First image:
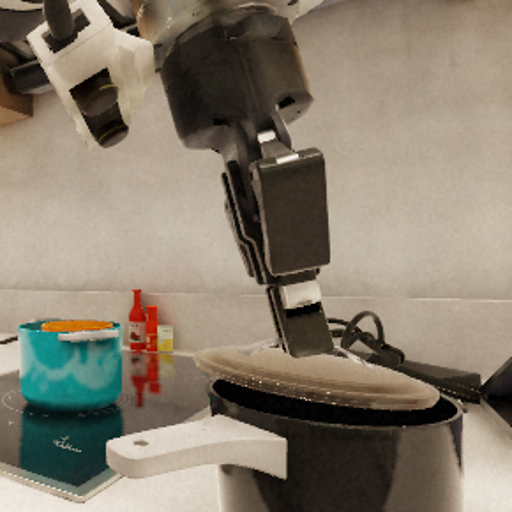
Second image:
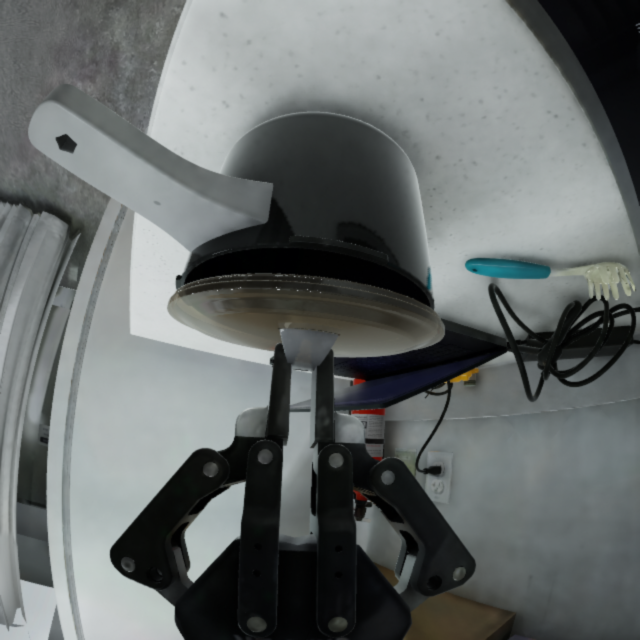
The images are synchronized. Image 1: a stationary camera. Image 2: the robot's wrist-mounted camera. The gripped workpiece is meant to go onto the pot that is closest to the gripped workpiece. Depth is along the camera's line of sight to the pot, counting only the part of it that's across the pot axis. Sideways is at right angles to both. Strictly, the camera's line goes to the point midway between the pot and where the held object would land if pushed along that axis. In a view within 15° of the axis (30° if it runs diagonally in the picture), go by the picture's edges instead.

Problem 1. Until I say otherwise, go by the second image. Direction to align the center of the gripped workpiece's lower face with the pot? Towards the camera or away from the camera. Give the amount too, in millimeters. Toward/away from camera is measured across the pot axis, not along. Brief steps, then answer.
The second image: leading end at (305, 322), pot at (305, 312)
The first image: leading end at (303, 377), pot at (322, 392)
Let g be the gap along the axis, d the offset away from the second image's camera, and s the offset to the right in the second image
s ≈ 0.4 mm
In the second image it looks 3.9 mm out along the axis: 0.94 g + 0.34 d = 3.9
In the first image it looks -8.3 mm across the axis (right is positive): 0.95 d - 0.3 s = -8.3
Solving: g = 7.3 mm, d = -8.6 mm
=> away, 8.6 mm
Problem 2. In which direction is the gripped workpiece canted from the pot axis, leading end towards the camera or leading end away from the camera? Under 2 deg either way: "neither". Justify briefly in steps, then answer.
If it were straight, the gripped workpiece would be seen about 72° from end-on
It's seen about 77° from end-on
Its tail end leans 77 - 72 = 5° away from the camera, so its leading end points towards the camera
=> towards
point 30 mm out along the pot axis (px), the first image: (318, 334)
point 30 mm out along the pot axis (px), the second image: (299, 378)
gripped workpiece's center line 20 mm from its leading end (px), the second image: (301, 369)
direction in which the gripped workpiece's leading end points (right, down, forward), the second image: [0.08, -0.97, 0.23]
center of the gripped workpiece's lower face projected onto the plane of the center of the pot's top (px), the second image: (307, 306)
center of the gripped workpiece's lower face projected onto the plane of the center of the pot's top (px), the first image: (304, 391)
